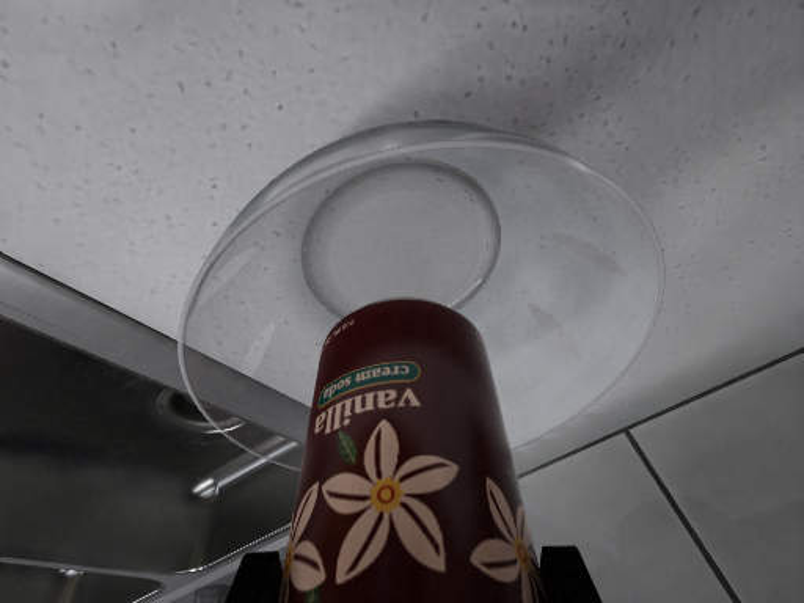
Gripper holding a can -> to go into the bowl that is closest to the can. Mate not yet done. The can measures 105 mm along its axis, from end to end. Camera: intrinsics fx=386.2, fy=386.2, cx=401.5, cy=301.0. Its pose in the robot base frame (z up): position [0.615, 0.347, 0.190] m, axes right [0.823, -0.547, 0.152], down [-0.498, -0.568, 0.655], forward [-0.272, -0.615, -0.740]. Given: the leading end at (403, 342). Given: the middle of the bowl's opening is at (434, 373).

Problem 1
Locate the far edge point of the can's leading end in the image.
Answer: (413, 380)
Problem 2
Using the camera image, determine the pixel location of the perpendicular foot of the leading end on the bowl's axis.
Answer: (437, 386)
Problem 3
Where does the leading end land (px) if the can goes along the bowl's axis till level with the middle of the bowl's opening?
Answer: (400, 329)
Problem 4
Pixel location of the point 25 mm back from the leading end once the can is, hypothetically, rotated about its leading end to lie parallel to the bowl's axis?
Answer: (415, 400)
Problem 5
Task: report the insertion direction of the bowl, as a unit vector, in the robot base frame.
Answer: [0.00, 0.00, -1.00]
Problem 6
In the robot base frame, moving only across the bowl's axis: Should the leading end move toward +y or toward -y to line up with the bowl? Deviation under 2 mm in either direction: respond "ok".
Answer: -y
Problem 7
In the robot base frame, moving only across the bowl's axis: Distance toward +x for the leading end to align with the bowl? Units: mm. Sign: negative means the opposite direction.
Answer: -4.1
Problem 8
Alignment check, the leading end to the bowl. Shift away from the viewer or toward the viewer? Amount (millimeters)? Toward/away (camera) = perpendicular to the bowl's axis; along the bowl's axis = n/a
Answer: 31.8 mm away
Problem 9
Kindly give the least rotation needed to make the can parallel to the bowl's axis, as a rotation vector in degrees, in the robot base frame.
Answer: [4, 7, 0]
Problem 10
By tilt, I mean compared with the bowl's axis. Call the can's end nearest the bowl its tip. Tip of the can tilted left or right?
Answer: Right
